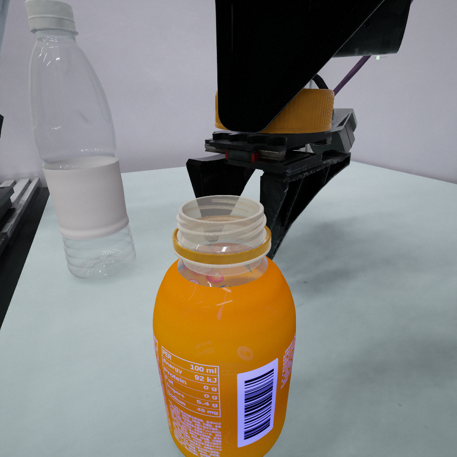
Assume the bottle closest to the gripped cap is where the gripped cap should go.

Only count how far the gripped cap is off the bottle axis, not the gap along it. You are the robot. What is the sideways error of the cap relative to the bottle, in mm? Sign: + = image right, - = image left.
+18.6 mm
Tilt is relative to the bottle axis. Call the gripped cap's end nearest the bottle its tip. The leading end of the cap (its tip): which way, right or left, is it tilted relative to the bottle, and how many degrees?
Left, 2°
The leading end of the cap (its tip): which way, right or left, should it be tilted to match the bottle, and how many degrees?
Right, 2°
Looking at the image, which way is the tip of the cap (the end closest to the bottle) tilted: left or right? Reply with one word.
left
